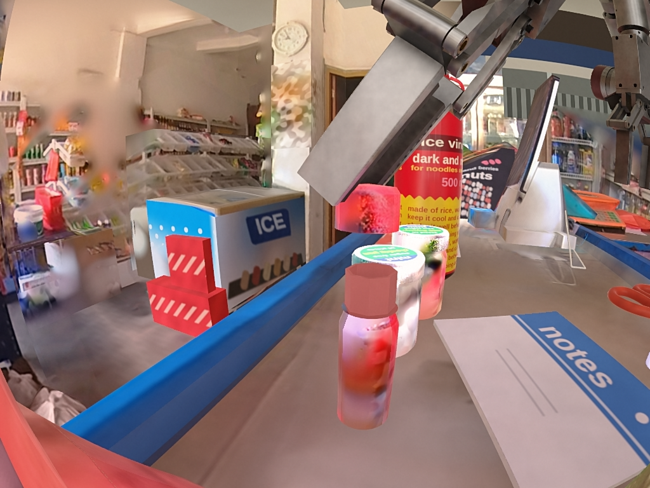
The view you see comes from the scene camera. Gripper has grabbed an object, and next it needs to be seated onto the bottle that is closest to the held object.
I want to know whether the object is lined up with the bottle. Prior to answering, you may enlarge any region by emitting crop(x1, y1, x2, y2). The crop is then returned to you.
crop(300, 170, 440, 310)
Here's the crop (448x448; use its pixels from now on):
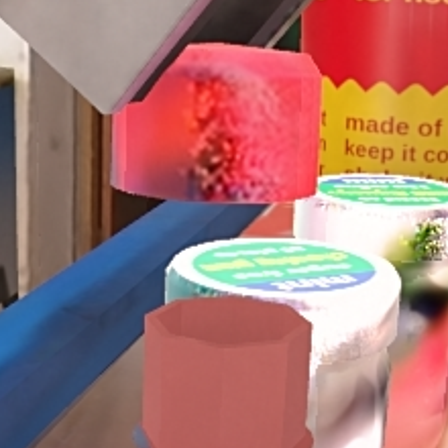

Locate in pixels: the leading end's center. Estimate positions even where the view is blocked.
(213, 189)

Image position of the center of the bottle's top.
(228, 319)

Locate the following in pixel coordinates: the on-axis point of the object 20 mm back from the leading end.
(218, 46)

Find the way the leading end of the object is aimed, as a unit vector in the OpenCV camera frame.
[-0.02, 0.98, 0.18]

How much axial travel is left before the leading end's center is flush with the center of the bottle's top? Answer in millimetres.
17.8 mm

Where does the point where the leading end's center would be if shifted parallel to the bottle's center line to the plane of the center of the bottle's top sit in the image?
(210, 310)

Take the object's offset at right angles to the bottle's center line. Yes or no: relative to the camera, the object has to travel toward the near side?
Yes

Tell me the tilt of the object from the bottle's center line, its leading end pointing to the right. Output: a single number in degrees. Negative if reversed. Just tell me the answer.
-1

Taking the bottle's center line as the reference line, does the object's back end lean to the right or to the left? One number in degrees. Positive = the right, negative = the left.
1

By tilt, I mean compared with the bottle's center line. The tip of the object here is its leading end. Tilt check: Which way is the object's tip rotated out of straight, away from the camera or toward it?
The tip is rotated 4° toward the camera.

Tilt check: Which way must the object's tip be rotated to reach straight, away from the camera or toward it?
The tip must be rotated 4° away from the camera.
